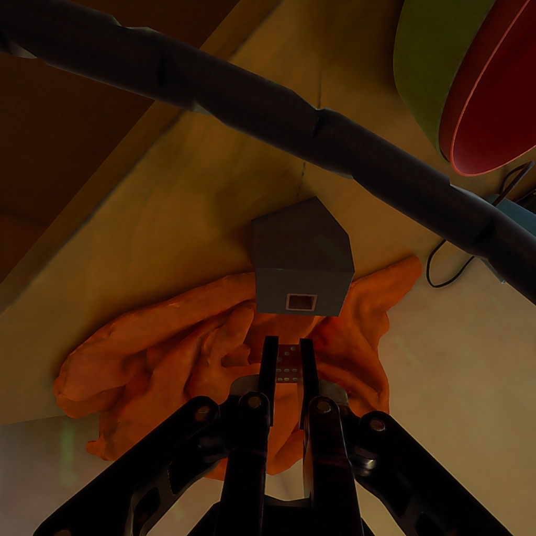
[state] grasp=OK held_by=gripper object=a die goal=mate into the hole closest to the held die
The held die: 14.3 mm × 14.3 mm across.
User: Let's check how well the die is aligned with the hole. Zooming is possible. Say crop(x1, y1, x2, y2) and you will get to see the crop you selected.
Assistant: crop(220, 290, 350, 420)
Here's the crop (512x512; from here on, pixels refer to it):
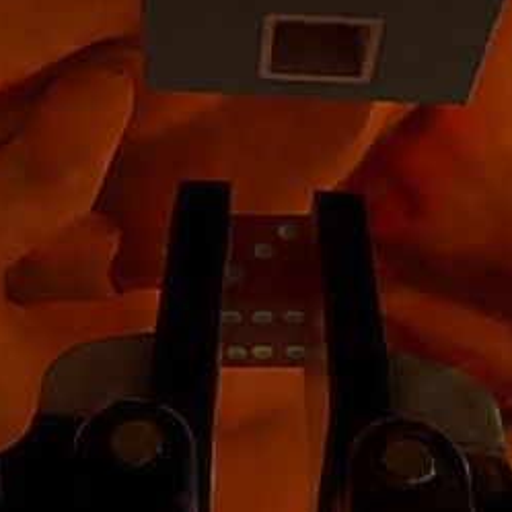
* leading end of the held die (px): (264, 247)
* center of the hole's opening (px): (319, 49)
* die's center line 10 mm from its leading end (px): (264, 308)
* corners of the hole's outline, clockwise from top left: (274, 20), (372, 24), (360, 77), (268, 73)
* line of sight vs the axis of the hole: 56°
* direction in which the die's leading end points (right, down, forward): [0.06, -0.57, 0.82]
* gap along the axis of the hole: 34 mm
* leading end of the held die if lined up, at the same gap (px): (324, 257)
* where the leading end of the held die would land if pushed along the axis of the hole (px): (266, 39)
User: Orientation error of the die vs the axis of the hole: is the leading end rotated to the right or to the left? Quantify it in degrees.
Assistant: 0°
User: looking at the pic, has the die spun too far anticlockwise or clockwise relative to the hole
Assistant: anticlockwise
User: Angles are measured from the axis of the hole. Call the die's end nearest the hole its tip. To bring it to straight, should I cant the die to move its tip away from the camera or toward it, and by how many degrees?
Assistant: Tip toward the camera, 15°
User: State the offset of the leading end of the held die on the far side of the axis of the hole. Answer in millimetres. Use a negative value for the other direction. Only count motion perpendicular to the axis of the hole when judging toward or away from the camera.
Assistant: -3
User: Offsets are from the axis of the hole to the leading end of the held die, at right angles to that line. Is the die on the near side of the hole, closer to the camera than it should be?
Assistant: Yes
